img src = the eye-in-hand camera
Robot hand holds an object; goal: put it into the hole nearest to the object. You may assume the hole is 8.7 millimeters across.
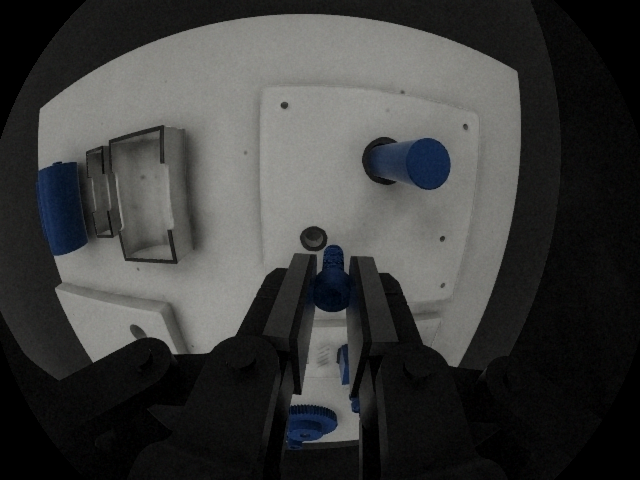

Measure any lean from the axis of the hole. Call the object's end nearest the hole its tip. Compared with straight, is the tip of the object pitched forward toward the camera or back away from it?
The tip is pitched forward toward the camera.
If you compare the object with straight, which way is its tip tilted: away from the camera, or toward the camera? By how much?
Toward the camera, 6 degrees
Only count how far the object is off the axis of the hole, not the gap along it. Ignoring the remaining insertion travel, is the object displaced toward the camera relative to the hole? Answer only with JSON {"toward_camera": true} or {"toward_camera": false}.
{"toward_camera": false}
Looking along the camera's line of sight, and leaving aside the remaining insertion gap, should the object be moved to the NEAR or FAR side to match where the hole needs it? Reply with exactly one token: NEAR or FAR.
NEAR
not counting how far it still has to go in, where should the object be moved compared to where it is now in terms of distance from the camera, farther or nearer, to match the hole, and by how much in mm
nearer, 2 mm
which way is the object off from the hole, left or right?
right
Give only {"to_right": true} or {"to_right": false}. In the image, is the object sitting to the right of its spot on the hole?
{"to_right": true}
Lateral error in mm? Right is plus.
7 mm
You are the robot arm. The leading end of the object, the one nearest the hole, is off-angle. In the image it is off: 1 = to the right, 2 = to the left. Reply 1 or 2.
1
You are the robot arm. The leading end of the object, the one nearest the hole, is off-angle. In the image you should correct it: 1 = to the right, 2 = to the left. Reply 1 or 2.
2
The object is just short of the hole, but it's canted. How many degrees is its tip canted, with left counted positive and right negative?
-7°
